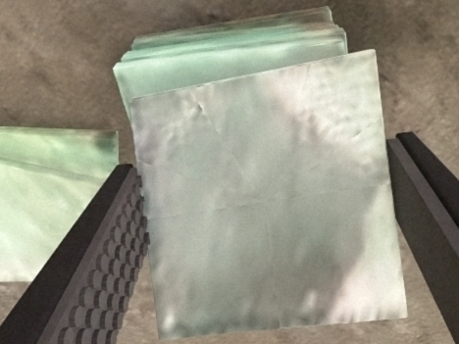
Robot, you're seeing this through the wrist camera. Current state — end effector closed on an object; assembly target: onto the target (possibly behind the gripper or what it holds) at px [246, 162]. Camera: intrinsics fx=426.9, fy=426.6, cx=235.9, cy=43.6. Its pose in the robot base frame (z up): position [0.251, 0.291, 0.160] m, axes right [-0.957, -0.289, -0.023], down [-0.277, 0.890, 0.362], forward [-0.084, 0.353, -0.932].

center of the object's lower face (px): (264, 193)
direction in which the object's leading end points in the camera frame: [0.08, 0.00, 1.00]
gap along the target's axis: 1.3 cm
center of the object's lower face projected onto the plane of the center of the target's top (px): (262, 162)
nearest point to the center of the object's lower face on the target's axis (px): (246, 194)
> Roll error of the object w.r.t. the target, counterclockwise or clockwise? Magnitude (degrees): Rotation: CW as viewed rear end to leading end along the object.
clockwise, 1 degree
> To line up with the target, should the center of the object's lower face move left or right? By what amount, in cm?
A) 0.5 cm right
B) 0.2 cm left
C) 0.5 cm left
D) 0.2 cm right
C
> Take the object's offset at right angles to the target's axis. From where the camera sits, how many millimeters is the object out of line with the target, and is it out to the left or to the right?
5 mm, to the right
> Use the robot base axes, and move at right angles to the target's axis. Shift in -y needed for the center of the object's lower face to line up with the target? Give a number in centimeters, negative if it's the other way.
-0.2
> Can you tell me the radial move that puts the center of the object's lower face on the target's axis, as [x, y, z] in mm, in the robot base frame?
[4.5, 1.5, 0.0]
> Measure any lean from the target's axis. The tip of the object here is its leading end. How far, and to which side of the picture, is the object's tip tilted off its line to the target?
3° to the right
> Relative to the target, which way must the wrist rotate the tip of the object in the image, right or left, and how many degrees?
Left, 3 degrees
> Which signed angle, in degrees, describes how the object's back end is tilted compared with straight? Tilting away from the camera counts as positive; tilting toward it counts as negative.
-21°
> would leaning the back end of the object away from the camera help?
yes
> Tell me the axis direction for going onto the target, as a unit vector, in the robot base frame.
[0.00, 0.00, -1.00]
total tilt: 21 degrees
